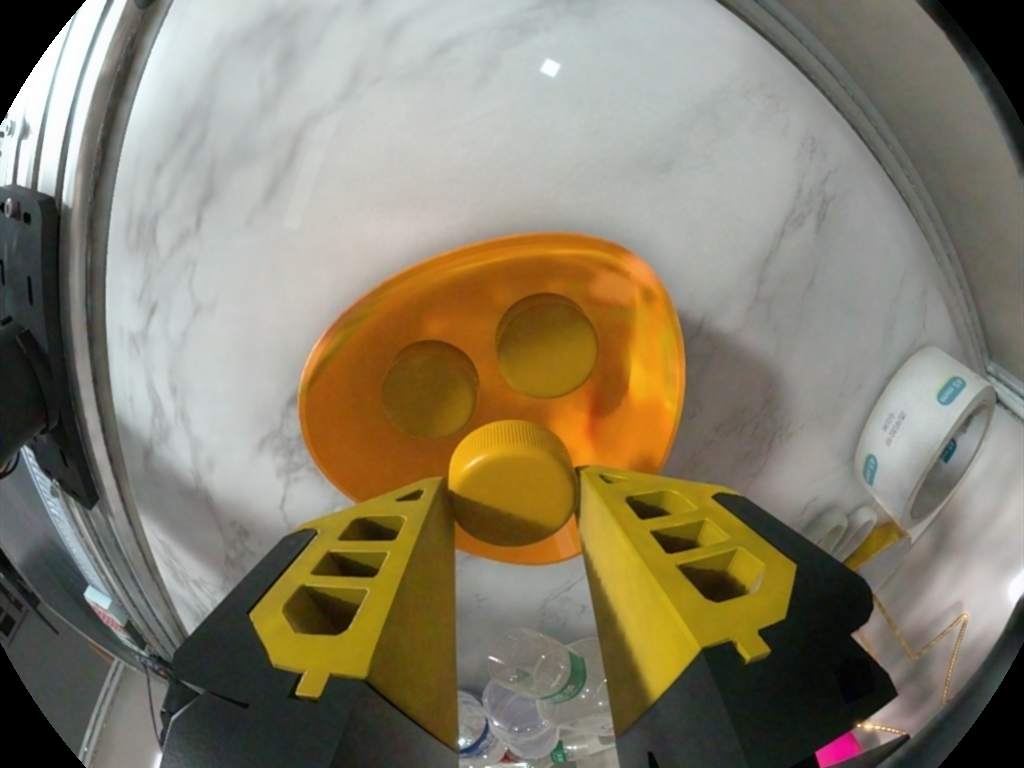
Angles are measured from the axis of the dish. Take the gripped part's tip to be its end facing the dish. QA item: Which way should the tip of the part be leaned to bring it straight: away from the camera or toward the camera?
The tip should be leaned 6° toward the camera.

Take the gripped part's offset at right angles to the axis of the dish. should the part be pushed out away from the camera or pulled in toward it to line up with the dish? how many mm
pulled in toward the camera, 1.0 mm

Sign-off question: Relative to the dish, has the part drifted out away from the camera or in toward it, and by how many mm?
Out away from the camera, 1.0 mm
